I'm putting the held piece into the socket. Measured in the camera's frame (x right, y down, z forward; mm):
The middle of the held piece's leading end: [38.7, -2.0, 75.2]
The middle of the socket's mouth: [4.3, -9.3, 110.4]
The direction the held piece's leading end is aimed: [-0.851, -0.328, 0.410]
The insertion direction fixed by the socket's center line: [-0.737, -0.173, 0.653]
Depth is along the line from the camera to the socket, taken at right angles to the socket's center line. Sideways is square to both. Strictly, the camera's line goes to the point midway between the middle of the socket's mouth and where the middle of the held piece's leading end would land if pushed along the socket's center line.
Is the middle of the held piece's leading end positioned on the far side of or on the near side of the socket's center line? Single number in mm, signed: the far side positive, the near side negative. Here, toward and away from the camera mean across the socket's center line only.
-3.6
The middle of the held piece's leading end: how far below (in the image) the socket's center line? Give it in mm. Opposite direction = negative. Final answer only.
-1.3
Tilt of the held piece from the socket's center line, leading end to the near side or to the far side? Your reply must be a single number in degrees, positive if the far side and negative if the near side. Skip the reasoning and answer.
-15
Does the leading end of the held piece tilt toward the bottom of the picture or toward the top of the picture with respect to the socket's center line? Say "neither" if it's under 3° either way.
up
